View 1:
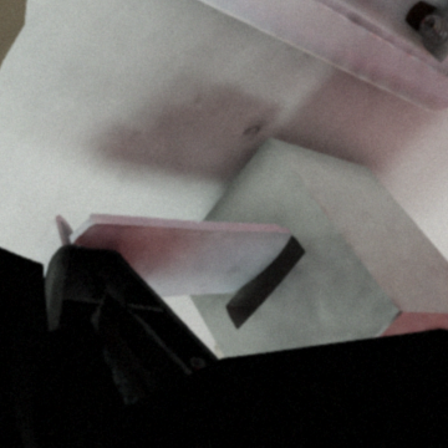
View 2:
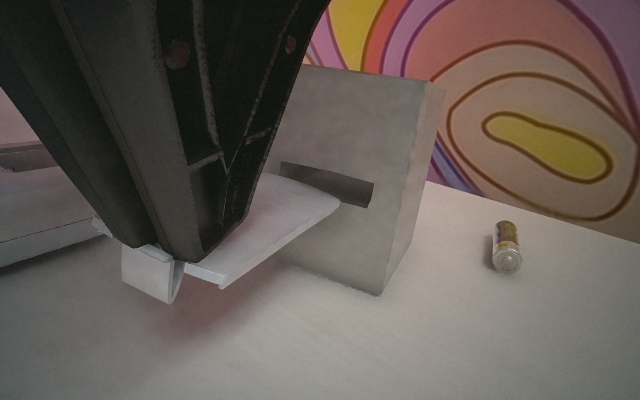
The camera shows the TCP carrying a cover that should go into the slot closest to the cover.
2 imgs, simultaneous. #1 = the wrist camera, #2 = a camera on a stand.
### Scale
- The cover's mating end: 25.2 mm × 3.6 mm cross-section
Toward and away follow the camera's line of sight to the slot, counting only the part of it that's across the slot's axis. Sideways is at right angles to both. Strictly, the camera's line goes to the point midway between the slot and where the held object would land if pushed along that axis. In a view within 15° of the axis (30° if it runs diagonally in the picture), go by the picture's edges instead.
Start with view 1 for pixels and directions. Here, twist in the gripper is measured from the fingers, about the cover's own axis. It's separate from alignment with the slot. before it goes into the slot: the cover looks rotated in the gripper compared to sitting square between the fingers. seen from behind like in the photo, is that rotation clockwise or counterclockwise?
clockwise
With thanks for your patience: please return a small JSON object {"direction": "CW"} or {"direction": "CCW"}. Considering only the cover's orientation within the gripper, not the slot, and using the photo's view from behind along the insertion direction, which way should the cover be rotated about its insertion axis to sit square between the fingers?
{"direction": "CCW"}
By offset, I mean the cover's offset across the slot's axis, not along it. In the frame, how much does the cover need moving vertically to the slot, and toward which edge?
5.4 mm, toward the bottom edge
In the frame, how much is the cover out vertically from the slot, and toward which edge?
5.4 mm, toward the top edge
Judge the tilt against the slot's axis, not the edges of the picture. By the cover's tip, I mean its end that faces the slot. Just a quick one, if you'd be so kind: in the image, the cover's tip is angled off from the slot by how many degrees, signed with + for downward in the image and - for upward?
-4°
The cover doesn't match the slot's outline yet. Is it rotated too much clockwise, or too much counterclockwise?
It's rotated too much clockwise.
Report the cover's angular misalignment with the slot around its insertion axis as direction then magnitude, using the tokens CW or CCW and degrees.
CW 6
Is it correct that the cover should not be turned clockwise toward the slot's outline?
Yes
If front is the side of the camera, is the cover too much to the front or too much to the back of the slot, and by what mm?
Too much to the front, 2.0 mm.
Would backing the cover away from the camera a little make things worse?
No
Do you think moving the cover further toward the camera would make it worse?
Yes
